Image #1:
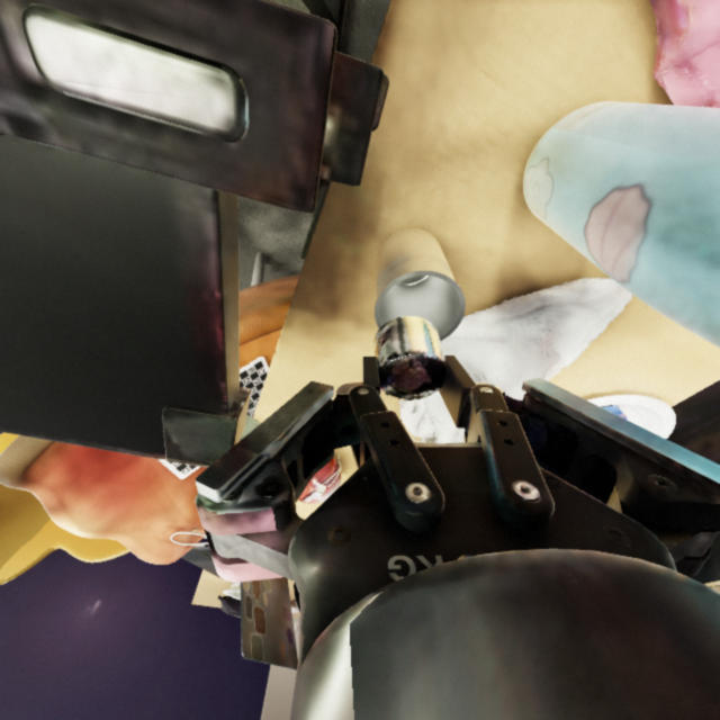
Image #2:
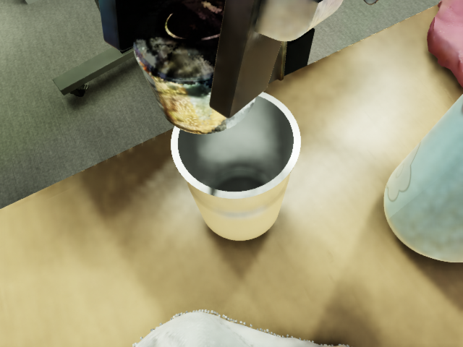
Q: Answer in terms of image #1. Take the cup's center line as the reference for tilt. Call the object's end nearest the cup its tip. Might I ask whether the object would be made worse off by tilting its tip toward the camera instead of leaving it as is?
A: Yes
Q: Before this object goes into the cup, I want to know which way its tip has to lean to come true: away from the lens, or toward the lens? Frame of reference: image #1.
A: Away from the lens
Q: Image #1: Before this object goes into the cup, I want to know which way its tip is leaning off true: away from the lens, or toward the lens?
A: Toward the lens
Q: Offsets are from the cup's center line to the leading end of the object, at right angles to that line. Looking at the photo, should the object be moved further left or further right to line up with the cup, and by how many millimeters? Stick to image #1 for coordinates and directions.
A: Further right, 10.5 mm
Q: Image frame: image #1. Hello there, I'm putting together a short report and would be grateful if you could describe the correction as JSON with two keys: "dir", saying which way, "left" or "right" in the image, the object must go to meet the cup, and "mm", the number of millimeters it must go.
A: {"dir": "right", "mm": 10.5}
